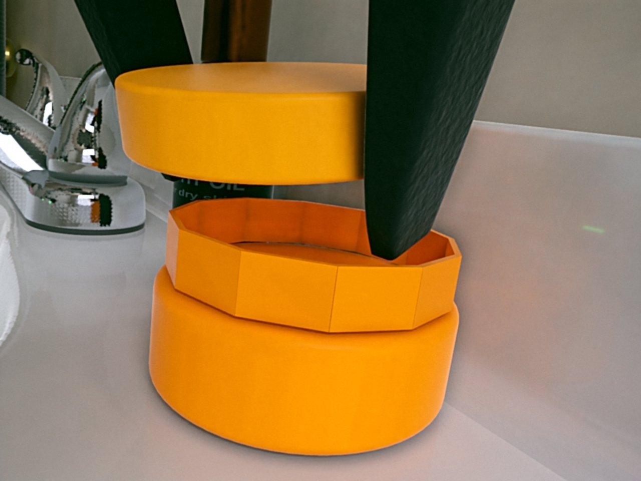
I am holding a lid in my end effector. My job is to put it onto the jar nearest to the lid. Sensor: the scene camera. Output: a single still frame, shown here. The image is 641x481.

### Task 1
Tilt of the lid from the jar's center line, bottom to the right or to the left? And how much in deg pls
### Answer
7° right
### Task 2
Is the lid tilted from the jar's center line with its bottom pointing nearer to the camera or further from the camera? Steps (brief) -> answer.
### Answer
If it were straight, the lid would be seen about 87° from end-on
It's seen about 78° from end-on
Its rear end leans 87 - 78 = 9° nearer to the camera, so its bottom points further from the camera
Answer: further
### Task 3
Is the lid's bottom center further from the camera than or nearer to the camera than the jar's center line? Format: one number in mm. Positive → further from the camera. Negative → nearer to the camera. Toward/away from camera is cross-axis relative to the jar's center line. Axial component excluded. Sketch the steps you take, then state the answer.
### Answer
Bottom at [284, 143], jar at [316, 224]
Gap along the axis ≈ 17.1 mm
Pushed straight on, it lands at [276, 212]
Its miss has a component of 7.7 px further from the camera
Scale that way ≈ 0.79 px/mm
Offset = 7.7 / 0.79 = 9.7 mm
Answer: 9.7
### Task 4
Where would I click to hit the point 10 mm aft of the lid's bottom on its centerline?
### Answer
[283, 100]
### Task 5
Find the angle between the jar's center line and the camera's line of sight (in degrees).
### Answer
79
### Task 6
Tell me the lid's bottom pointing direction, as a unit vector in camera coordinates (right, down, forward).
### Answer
[-0.01, 0.93, 0.38]
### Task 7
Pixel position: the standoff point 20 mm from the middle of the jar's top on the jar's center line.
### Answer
[328, 138]
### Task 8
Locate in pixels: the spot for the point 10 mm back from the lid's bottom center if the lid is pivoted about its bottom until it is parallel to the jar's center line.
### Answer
[289, 100]
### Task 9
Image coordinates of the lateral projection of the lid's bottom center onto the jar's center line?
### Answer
[326, 151]
